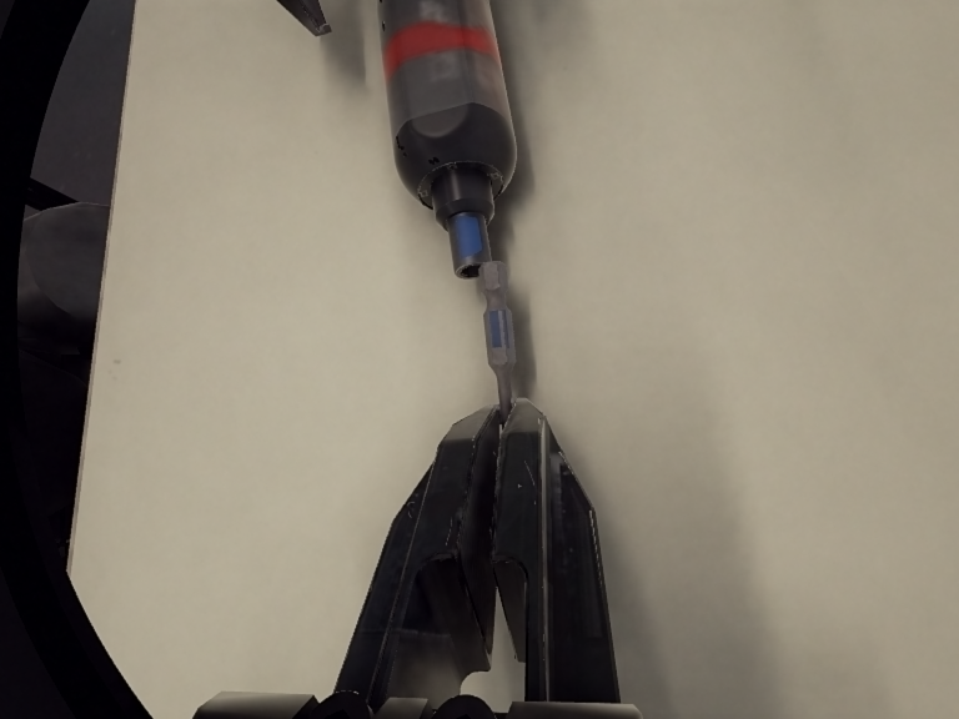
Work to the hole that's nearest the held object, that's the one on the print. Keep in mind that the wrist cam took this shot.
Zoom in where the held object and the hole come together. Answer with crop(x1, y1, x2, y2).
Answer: crop(400, 200, 600, 400)
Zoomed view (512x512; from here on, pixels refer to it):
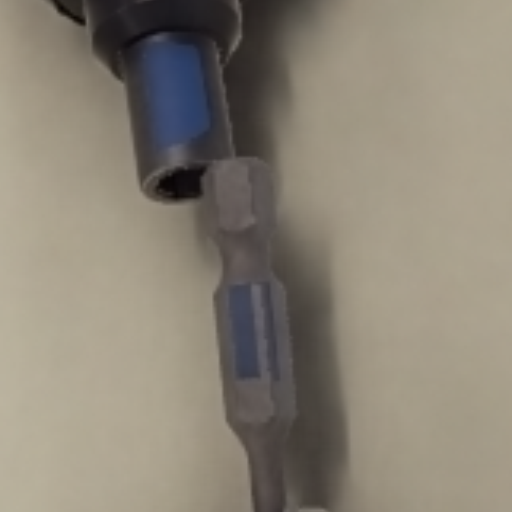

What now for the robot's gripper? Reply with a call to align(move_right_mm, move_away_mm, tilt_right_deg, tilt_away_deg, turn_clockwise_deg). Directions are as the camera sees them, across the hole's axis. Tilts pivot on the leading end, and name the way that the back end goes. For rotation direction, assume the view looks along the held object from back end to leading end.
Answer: align(-4.9, 5.0, 3, -11, 0)
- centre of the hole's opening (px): (189, 184)
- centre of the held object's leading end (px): (235, 163)
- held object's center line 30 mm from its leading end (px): (266, 465)
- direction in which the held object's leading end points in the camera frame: [-0.10, -0.99, 0.02]
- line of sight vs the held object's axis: 77°
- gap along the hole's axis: 1 mm
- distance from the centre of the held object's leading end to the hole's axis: 7 mm
